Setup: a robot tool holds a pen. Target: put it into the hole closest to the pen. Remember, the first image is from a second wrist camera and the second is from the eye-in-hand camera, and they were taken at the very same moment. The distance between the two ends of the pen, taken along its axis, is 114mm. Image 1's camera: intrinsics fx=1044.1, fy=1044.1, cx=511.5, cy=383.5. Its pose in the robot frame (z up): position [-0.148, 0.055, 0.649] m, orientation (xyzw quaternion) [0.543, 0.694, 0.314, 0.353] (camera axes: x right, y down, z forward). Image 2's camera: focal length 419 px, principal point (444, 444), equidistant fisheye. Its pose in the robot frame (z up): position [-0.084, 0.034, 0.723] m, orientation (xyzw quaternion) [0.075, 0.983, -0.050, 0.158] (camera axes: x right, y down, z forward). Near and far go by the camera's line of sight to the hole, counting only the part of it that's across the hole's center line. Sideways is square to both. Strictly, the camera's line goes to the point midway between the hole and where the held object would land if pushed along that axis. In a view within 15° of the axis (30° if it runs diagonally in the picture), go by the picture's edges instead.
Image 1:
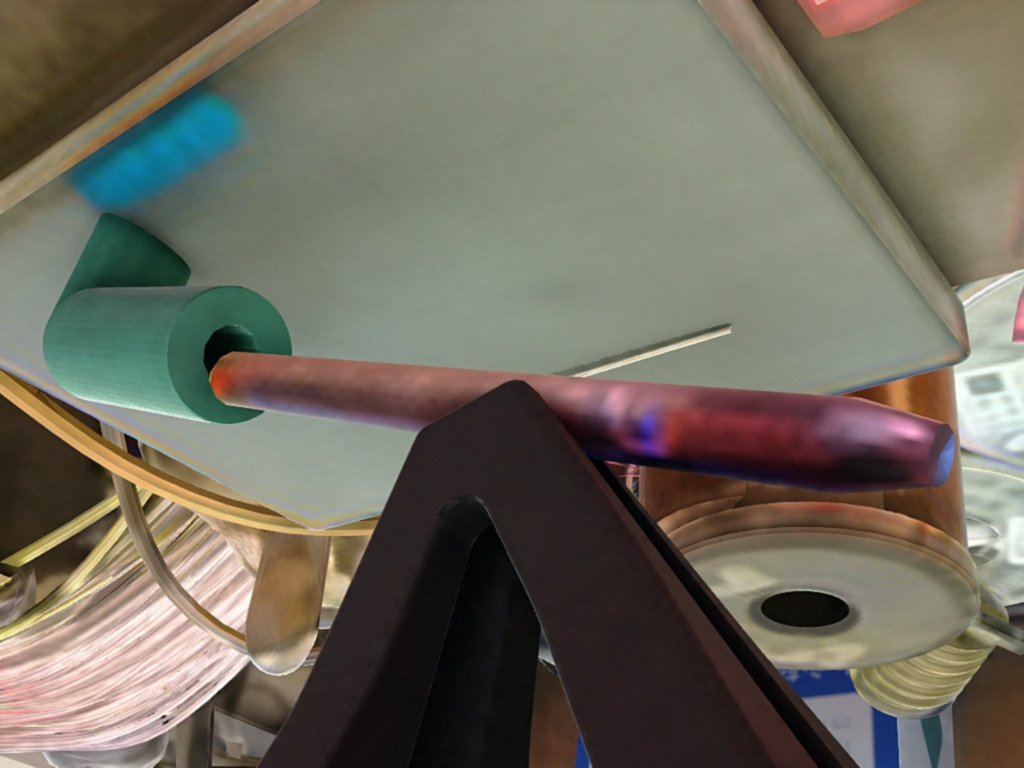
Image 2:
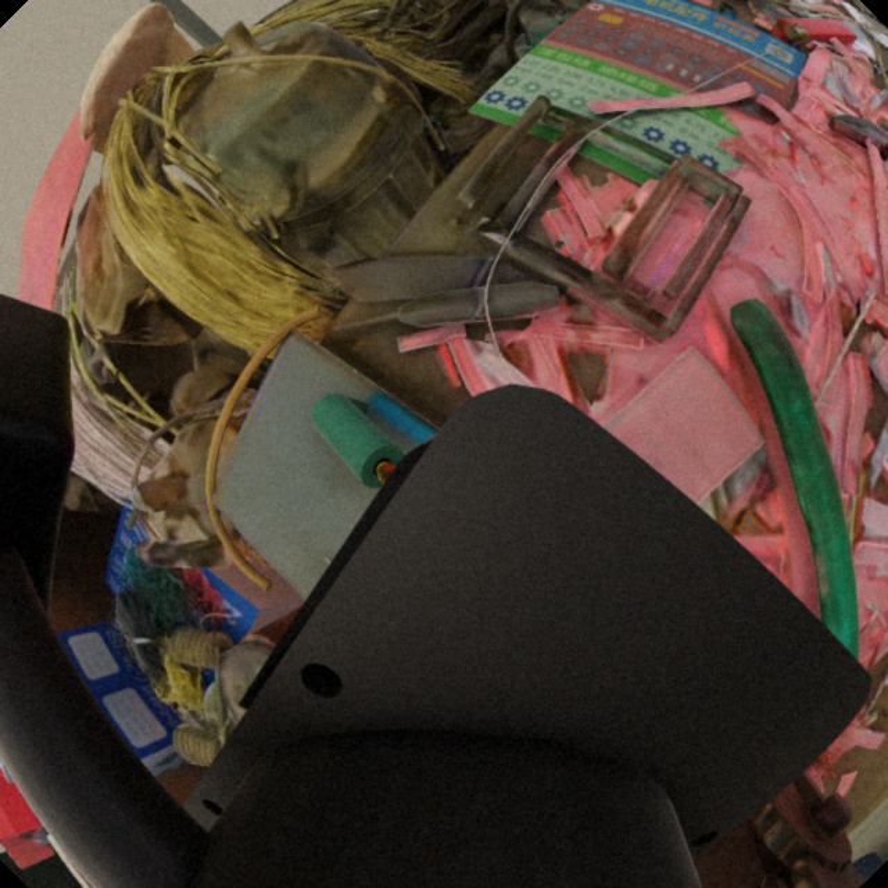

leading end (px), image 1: (224, 377)
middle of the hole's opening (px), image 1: (232, 355)
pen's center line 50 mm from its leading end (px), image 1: (429, 400)
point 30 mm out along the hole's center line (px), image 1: (336, 364)
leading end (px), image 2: (382, 467)
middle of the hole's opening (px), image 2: (383, 467)
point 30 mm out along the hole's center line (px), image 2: (422, 507)
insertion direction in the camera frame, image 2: [-0.61, -0.50, 0.61]
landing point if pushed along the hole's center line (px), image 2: (377, 462)
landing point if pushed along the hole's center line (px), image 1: (212, 376)
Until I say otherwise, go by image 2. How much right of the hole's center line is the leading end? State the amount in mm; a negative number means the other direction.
0
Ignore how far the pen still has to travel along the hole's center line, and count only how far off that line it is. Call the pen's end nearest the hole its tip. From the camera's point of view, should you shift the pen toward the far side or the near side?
The far side
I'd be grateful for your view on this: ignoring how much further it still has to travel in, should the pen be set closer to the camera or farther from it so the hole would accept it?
farther
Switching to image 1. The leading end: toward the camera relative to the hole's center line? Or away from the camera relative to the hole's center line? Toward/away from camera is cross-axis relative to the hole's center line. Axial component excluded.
toward
